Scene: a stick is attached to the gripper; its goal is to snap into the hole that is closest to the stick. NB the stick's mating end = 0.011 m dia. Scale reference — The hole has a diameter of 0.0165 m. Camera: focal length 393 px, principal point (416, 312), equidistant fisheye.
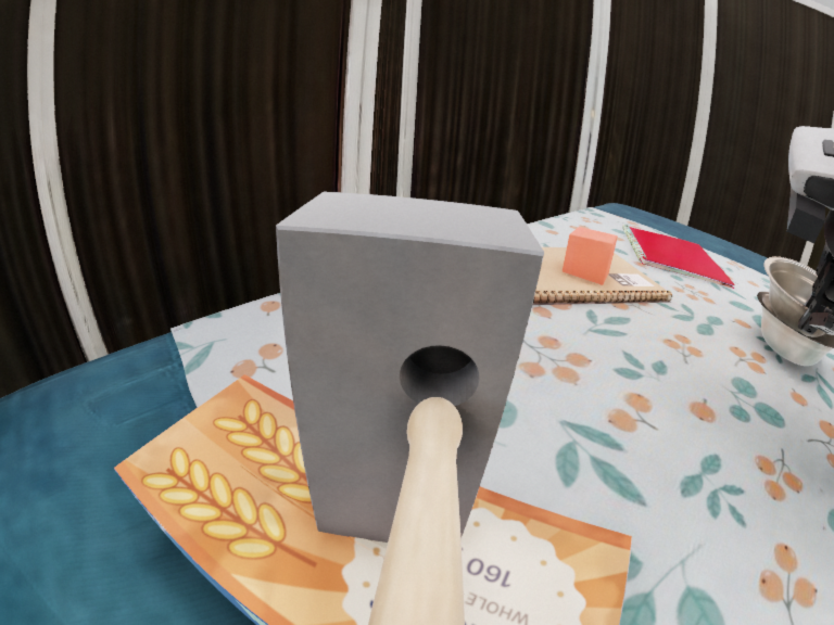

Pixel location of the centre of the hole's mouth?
(439, 378)
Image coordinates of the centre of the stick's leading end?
(436, 402)
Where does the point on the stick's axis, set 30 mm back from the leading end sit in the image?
(425, 534)
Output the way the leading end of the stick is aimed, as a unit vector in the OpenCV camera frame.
[0.09, -0.59, 0.80]
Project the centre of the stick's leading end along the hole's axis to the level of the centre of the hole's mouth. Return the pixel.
(437, 399)
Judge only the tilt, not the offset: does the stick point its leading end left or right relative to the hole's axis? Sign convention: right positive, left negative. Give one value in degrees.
1
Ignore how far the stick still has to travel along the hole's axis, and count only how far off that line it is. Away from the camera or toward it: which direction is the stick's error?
Away from the camera.
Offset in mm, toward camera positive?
-6 mm
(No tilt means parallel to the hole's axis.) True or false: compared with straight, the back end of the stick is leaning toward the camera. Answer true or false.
false
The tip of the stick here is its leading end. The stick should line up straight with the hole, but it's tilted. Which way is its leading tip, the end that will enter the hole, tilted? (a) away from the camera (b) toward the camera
b
